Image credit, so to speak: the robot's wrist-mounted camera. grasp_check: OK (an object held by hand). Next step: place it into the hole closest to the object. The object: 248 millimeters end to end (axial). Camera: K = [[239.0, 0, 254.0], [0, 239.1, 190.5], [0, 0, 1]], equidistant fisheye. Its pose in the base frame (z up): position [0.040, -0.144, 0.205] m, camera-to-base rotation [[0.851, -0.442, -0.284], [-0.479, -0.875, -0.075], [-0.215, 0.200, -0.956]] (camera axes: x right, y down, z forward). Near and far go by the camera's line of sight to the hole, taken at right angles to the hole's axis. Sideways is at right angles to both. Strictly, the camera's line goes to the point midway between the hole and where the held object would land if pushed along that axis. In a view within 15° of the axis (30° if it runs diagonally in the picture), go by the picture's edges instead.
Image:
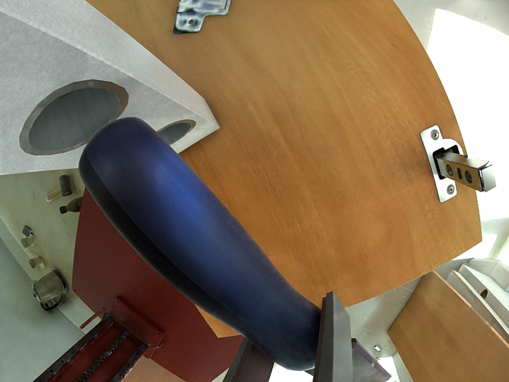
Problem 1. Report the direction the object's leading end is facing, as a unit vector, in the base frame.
[-0.11, 0.96, 0.25]

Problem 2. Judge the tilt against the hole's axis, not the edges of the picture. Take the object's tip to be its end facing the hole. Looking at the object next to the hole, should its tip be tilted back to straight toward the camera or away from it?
Its tip should be tilted back away from the camera.

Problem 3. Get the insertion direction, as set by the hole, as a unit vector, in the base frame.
[0.00, 1.00, 0.00]

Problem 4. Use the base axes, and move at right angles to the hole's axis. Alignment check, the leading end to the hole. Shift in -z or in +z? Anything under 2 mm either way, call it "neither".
+z

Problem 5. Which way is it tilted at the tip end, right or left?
left

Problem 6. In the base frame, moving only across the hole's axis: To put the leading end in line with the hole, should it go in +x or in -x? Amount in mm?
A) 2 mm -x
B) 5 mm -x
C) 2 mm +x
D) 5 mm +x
B

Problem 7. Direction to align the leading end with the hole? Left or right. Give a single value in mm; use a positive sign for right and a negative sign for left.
-7

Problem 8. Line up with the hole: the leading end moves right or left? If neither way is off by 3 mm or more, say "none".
left

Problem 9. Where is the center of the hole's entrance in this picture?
[74, 122]

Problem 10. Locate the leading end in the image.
[101, 134]

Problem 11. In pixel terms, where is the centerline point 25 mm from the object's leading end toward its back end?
[147, 192]

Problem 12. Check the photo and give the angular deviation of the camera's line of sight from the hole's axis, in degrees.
60

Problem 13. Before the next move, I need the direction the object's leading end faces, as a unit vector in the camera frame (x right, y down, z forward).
[-0.61, -0.74, -0.28]

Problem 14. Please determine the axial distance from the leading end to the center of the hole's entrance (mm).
9

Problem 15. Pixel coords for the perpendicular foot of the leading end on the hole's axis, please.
[81, 144]

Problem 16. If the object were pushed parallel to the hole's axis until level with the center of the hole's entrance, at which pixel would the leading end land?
[93, 113]
